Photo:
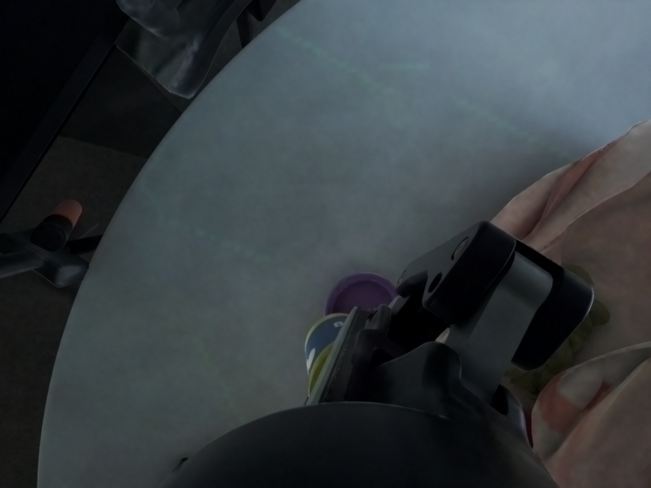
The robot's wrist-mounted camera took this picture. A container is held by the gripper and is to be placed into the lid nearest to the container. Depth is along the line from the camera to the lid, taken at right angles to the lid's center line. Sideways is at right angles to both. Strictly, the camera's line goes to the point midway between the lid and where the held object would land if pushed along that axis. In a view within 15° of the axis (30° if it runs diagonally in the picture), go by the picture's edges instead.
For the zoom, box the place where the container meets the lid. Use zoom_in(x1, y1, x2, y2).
zoom_in(250, 240, 450, 440)
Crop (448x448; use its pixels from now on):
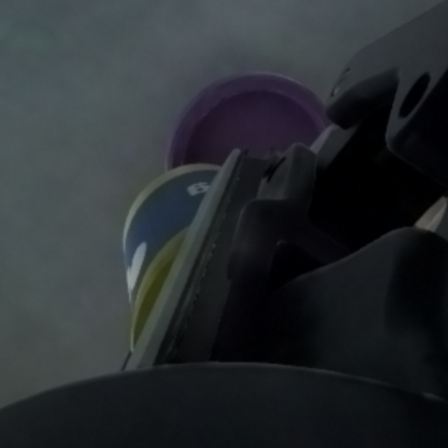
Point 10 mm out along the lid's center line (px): (268, 179)
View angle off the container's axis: 27 deg
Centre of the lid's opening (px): (258, 166)
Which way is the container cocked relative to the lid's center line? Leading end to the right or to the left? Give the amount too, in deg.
Left, 1 deg
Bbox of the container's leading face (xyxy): [122, 162, 265, 304]
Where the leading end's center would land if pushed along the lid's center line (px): (184, 209)
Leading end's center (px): (195, 234)
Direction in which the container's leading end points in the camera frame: [-0.17, -0.13, 0.98]
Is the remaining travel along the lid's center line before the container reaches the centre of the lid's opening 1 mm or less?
No
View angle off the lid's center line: 24 deg
